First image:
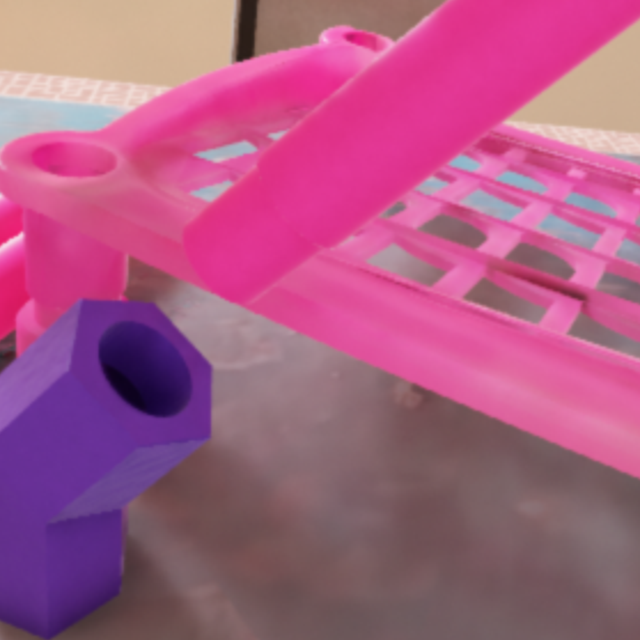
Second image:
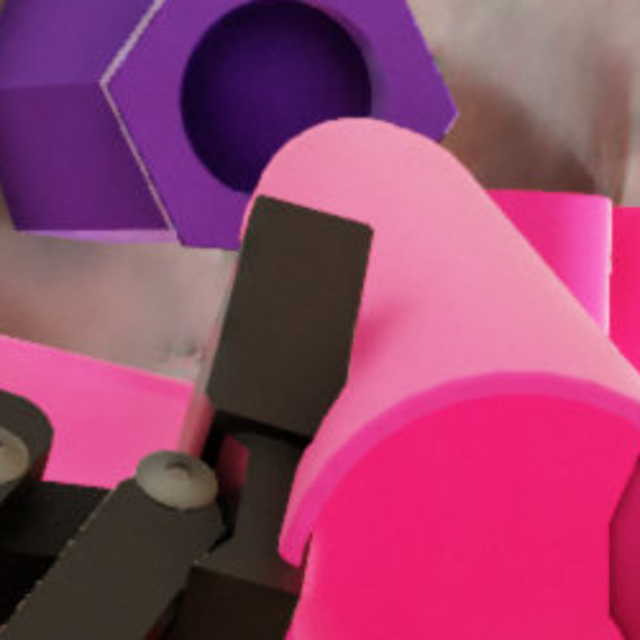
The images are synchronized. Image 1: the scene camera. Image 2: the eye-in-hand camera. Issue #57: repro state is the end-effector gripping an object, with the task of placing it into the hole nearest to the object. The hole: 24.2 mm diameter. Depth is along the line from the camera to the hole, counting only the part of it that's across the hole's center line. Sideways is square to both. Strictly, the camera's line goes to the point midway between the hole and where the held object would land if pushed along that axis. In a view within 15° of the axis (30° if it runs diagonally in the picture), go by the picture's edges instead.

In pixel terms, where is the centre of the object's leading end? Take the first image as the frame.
(219, 263)
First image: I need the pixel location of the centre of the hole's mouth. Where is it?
(146, 367)
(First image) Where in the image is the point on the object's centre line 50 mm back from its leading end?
(392, 127)
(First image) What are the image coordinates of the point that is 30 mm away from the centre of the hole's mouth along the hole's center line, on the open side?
(237, 289)
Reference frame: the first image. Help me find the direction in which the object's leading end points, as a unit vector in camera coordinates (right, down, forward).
[-0.77, 0.57, 0.28]
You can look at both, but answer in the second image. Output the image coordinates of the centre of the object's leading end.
(355, 221)
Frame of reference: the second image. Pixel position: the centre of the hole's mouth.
(284, 99)
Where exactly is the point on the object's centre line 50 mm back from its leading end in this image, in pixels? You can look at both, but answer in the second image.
(382, 288)
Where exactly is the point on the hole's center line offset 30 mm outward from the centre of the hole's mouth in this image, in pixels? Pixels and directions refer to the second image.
(309, 105)
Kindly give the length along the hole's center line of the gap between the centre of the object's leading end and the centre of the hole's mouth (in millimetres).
23.5 mm
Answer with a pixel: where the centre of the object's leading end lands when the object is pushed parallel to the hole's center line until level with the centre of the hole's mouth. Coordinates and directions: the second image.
(332, 209)
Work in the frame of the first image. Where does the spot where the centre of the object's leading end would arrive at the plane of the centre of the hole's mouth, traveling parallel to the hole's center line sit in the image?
(152, 322)
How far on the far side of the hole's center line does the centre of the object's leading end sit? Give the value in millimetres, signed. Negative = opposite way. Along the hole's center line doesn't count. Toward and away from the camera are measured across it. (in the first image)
+12.2
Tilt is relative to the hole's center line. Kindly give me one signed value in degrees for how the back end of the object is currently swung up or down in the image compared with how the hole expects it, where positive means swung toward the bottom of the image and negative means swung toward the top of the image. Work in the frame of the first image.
+3°
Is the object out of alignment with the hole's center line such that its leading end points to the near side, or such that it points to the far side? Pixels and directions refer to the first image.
Near side
